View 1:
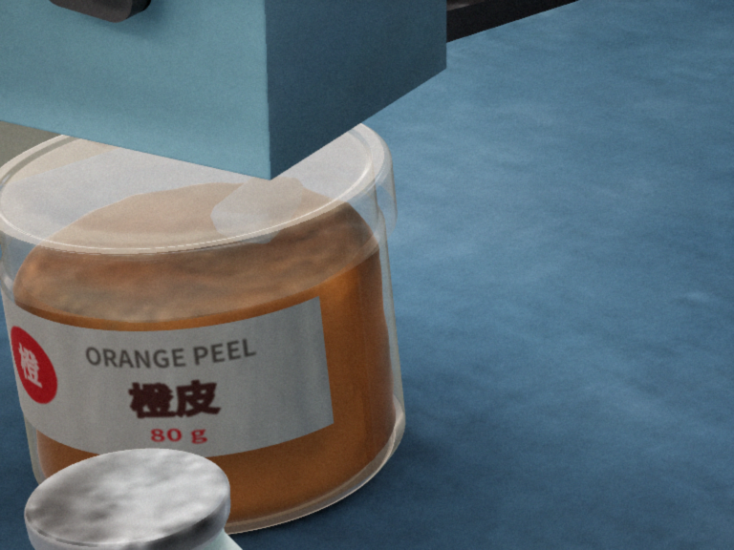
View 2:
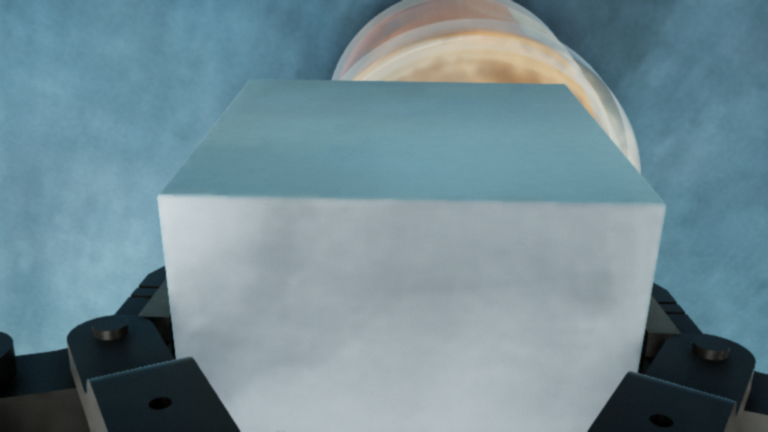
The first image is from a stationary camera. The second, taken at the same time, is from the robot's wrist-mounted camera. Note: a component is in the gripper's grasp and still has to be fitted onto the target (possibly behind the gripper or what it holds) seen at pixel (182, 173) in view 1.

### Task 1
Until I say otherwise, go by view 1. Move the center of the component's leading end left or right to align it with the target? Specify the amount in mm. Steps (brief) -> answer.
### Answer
Leading end at [219, 93], target at [182, 173]
Gap along the axis ≈ 11.5 mm
Pushed straight on, it lands at [226, 144]
Its miss has a component of 47.0 px right
Scale that way ≈ 4.84 px/mm
Offset = 47.0 / 4.84 = 9.7 mm
So: Left, 9.7 mm
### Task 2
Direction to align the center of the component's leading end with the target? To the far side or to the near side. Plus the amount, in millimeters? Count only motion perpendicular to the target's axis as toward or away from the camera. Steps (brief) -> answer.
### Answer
View 1: leading end at [219, 93], target at [182, 173]
View 2: leading end at [403, 225], target at [470, 202]
Let g be the gap along the axis, d the offset away from view 1's camera, and s the offset to the right in view 1
s ≈ 9.7 mm
In view 1 it looks 15.5 mm out along the axis: 0.94 g + 0.35 d = 15.5
In view 2 it looks -16.5 mm across the axis (right is positive): -0.92 d - 0.38 s = -16.5
Solving: g = 11.3 mm, d = 13.9 mm
So: Near side, 13.9 mm
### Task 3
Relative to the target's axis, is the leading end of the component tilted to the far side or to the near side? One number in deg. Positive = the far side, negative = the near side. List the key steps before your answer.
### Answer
Leading end at [219, 93]
10 mm back along its center line: [218, 47]
If it were straight, that would be at [214, 47]
The difference has a component of 0.6 px to the near side
At about 1.49 px/mm, that's 0.6 / 1.49 = 0.4 mm
Its tail end leans asin(0.4 / 10) = 2° that way, so its leading end points to the far side
So: 2
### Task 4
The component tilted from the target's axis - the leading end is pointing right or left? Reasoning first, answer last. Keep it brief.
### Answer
Leading end at [219, 93]
10 mm back along its center line: [218, 47]
If it were straight, that would be at [214, 47]
The difference has a component of 3.9 px right
At about 4.86 px/mm, that's 3.9 / 4.86 = 0.8 mm
Its tail end leans asin(0.8 / 10) = 5° that way, so its leading end points left
So: Left
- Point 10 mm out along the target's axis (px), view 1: [176, 127]
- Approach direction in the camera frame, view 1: [0.10, 0.91, 0.39]
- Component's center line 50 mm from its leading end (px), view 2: [404, 339]
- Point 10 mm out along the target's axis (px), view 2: [474, 221]
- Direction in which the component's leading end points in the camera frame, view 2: [0.02, -0.40, 0.92]
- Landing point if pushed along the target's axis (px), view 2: [403, 203]
